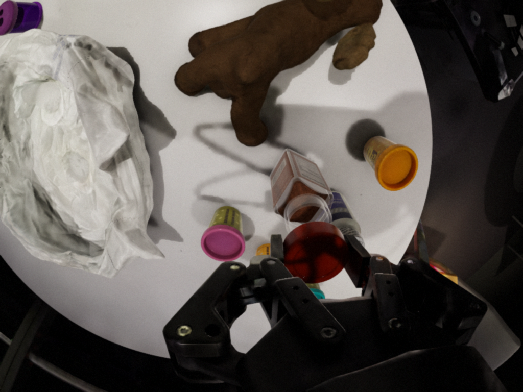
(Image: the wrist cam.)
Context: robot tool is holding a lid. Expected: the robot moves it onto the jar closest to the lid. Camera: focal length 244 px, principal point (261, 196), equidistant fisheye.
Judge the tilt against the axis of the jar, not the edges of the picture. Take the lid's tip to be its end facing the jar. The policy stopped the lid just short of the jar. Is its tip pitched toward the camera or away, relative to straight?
Its tip is pitched away from the camera.
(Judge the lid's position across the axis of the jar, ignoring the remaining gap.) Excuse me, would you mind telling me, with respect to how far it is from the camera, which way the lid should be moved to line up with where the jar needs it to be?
Farther from the camera
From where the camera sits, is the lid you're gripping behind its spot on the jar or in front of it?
In front
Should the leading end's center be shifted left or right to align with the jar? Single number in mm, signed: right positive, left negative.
2
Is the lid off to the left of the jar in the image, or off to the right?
It's off to the left.
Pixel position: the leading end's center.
(313, 248)
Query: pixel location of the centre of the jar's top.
(309, 223)
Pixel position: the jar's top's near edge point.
(303, 204)
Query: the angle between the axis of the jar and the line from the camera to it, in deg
39°
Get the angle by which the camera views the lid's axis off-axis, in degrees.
40°
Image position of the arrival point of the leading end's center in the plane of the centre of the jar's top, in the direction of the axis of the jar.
(306, 221)
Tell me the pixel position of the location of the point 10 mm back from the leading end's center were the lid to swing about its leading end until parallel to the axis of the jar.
(316, 258)
